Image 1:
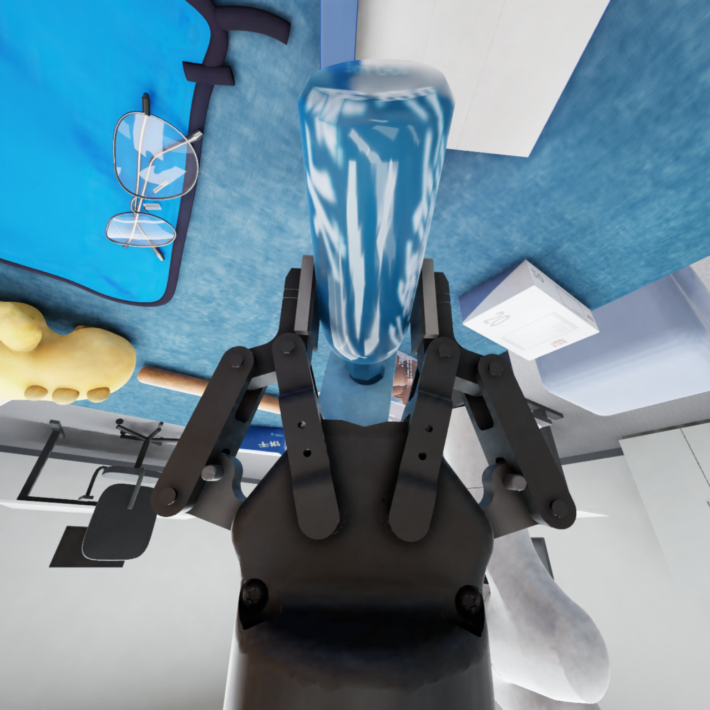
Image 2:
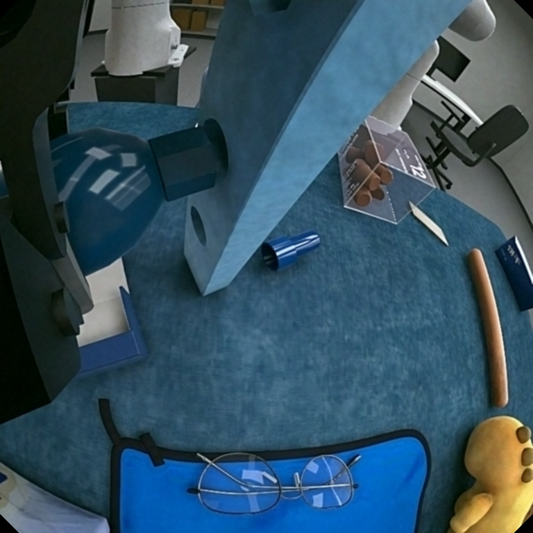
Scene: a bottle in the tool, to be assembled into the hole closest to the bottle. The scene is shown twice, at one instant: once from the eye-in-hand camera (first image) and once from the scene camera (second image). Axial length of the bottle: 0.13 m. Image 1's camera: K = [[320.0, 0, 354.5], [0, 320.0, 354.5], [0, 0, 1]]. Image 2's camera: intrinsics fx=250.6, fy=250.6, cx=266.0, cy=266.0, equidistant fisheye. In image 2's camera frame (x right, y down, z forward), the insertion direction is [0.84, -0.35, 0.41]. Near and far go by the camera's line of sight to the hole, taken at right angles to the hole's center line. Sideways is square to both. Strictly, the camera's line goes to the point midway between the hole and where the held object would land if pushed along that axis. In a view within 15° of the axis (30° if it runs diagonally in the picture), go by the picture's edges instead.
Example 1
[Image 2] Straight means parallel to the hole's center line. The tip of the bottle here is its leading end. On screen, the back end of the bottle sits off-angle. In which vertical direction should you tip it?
Up
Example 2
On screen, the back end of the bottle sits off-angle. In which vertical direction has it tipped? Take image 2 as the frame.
Down
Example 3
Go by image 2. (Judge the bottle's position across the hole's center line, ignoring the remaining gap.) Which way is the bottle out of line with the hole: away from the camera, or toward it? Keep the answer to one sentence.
It is out of line toward the camera.
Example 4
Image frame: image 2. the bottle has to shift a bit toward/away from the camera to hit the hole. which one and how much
away, 1.7 mm
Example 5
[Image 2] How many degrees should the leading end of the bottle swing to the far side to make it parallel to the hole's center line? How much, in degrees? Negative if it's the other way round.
+3
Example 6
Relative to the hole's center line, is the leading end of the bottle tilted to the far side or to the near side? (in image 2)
Near side
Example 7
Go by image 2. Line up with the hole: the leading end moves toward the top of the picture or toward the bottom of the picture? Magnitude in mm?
Up, 1.2 mm
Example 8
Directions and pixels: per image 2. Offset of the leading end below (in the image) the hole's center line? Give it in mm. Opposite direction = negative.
+1.2
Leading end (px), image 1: (363, 364)
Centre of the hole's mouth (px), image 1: (366, 367)
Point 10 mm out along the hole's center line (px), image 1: (367, 359)
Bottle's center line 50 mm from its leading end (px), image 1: (366, 303)
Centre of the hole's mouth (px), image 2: (213, 150)
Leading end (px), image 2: (204, 155)
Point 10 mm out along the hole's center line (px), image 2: (184, 156)
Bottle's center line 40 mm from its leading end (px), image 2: (85, 199)
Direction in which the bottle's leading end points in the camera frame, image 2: [0.86, -0.38, 0.34]
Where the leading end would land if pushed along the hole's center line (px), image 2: (215, 153)
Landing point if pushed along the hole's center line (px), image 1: (363, 367)
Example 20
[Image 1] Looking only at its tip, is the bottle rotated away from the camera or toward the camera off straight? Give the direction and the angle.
Toward the camera, 5°
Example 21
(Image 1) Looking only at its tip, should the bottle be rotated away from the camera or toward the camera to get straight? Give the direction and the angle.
Away from the camera, 5°
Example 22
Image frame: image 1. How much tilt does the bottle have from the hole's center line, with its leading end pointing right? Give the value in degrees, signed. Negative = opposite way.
0
